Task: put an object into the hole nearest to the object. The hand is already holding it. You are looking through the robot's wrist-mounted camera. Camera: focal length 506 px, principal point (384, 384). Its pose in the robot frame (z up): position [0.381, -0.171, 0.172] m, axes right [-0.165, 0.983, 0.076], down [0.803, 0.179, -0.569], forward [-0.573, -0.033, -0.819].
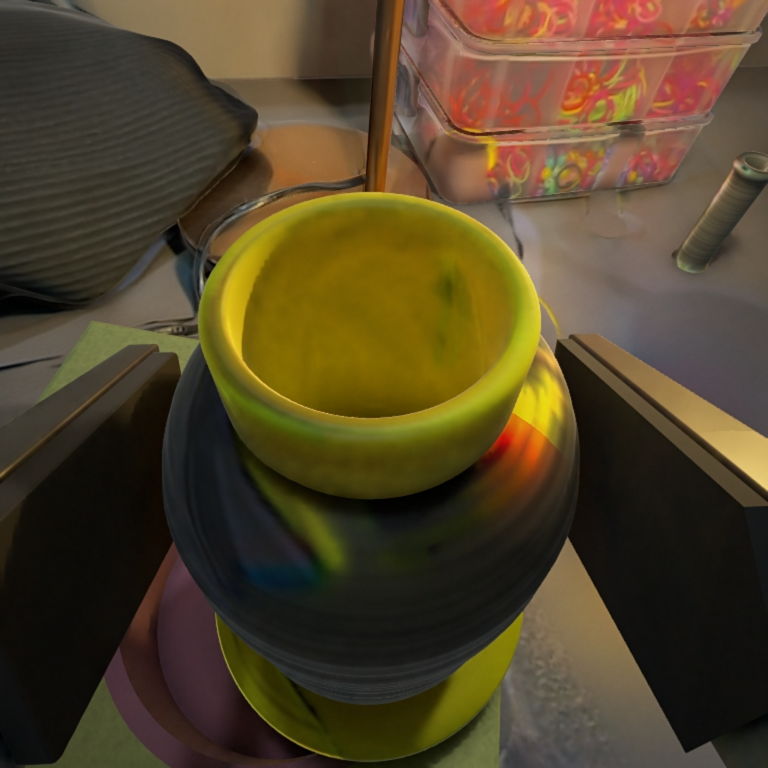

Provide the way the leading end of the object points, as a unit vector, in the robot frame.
[-0.03, 0.07, -1.00]

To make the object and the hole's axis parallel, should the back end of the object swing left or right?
right

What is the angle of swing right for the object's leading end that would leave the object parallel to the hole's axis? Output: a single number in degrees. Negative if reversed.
-4

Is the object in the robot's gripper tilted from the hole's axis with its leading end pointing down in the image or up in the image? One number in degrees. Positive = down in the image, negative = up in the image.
-1

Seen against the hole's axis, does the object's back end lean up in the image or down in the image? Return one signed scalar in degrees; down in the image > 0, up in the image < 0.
1

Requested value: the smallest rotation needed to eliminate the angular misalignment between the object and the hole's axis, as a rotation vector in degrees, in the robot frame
[-4, -2, 0]

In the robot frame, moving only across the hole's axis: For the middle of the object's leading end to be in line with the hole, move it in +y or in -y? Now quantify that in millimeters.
21.4 mm -y

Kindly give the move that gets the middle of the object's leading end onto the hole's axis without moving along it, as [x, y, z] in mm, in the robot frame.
[3.2, -21.4, 0.0]

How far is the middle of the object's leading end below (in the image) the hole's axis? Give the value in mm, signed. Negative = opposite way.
0.4

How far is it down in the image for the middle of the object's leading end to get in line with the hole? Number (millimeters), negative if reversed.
-0.4

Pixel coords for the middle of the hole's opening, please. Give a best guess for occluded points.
(282, 572)

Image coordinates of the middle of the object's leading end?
(370, 572)

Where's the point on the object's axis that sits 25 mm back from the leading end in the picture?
(367, 541)

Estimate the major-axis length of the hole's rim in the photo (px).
340

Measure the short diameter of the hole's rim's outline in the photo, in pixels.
305

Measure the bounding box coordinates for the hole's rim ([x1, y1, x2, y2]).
[116, 436, 434, 765]

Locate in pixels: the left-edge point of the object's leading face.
(218, 571)

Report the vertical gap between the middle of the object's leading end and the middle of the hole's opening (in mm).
3.5

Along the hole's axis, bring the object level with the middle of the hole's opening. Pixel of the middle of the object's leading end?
(369, 575)

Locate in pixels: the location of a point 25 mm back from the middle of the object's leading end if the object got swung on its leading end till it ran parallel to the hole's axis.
(376, 539)
